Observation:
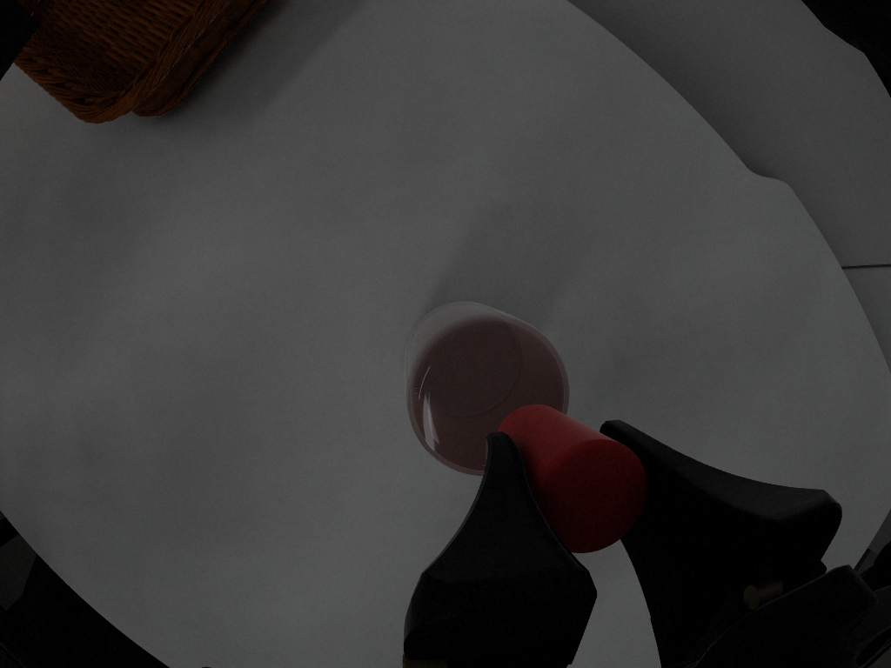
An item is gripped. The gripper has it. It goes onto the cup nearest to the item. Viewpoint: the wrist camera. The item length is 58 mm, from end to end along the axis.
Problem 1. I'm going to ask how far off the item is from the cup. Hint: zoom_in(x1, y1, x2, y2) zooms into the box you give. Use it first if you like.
zoom_in(280, 260, 630, 610)
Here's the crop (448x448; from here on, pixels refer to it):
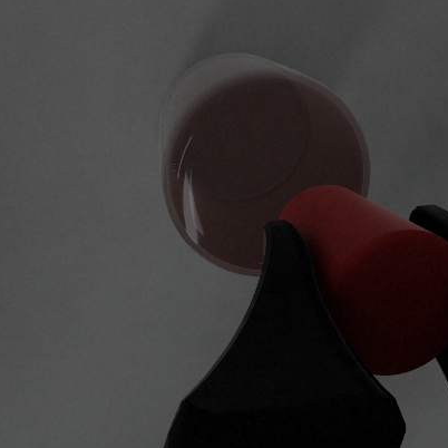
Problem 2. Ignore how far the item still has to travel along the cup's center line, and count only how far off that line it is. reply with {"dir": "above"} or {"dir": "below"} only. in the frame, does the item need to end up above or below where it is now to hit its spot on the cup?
{"dir": "above"}
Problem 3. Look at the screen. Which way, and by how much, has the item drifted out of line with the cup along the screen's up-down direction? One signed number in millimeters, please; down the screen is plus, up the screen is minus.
+14 mm
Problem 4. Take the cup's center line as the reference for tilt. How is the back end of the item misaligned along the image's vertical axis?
Tilted up
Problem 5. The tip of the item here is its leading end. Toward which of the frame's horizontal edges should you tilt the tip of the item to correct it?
Toward the top edge
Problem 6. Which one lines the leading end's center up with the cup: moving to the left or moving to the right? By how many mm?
Left, 14 mm
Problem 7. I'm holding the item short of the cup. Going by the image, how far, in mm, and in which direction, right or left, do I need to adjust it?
14 mm, left
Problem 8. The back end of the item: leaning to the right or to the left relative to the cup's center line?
Left
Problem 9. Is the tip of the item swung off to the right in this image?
Yes.
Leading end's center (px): [324, 234]
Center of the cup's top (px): [273, 184]
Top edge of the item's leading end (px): [325, 184]
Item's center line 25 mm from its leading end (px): [349, 258]
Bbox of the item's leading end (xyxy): [274, 184, 372, 282]
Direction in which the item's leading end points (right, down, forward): [-0.03, 0.03, 1.00]
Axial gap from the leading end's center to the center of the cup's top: 3 mm
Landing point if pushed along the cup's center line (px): [321, 230]
